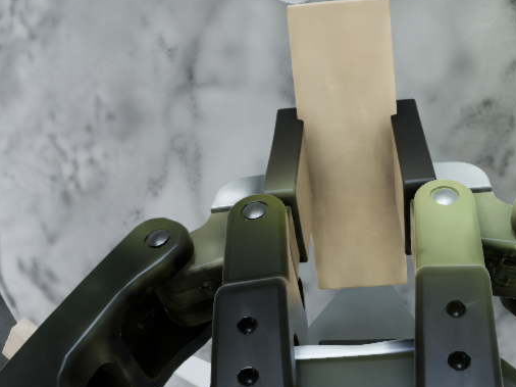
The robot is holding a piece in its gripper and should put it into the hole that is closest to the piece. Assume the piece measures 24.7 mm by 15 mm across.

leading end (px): [362, 275]
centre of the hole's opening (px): [359, 354]
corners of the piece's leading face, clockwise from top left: [322, 266], [404, 260], [407, 284], [318, 291]
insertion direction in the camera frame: [0.05, 0.96, 0.28]
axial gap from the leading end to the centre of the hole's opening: 27.0 mm
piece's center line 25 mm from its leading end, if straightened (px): [357, 191]
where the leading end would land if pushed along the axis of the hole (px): [368, 354]
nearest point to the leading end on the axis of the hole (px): [353, 275]

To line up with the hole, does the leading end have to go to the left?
yes

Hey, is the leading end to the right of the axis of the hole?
yes

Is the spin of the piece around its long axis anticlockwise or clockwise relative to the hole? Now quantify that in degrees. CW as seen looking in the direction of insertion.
3 deg anticlockwise

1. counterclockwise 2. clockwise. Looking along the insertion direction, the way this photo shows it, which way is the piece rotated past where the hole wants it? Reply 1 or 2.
1

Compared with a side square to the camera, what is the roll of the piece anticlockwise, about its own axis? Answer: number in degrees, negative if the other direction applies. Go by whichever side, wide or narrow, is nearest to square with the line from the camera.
-3

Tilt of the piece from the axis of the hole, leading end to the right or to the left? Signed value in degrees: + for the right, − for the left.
1

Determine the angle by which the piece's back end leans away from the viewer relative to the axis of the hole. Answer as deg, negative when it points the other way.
-3
